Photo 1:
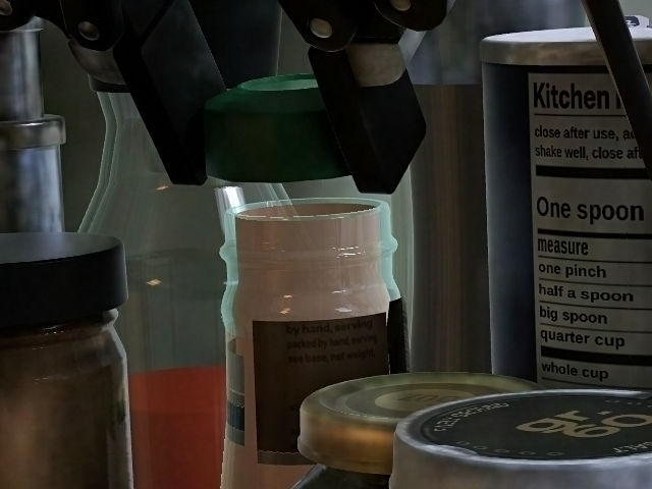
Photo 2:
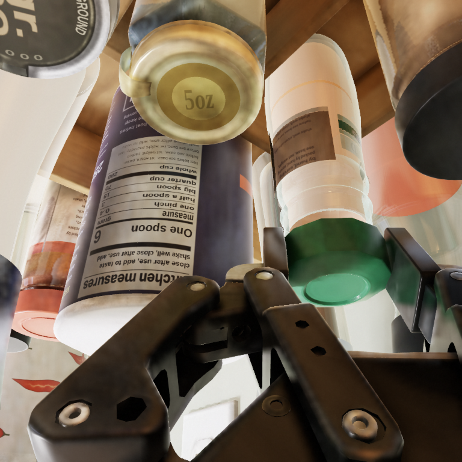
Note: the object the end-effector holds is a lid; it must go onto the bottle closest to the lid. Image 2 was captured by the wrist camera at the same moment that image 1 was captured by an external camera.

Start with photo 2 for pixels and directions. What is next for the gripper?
Swing the lid's back end 5 degrees away from the camera, pivoting on its leading end. Move the lid 2 mm away from the camera. Then slide it straight on.

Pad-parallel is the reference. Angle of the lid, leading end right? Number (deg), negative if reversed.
-1

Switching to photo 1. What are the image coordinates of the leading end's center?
[302, 164]

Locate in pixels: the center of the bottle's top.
[306, 206]

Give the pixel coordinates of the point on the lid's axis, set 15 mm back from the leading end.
[297, 93]

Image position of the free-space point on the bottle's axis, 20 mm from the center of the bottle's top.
[302, 112]

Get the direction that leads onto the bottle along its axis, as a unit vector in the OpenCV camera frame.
[0.04, 0.99, 0.13]

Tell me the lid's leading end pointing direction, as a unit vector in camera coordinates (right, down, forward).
[0.08, 0.98, 0.21]

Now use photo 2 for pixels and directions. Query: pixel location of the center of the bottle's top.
[327, 233]

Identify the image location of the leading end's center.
[329, 250]

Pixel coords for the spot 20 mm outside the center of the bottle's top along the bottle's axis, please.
[333, 278]

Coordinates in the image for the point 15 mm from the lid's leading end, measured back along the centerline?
[334, 284]

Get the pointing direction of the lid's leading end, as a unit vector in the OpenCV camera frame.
[0.02, -0.79, 0.61]

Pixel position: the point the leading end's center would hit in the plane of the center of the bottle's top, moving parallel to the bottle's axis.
[327, 230]

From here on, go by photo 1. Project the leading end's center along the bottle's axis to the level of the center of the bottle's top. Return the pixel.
[304, 208]

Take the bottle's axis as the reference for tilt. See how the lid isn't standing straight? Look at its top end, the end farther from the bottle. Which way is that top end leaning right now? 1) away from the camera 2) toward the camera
2

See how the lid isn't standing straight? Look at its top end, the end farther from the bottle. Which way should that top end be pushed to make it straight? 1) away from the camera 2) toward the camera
1
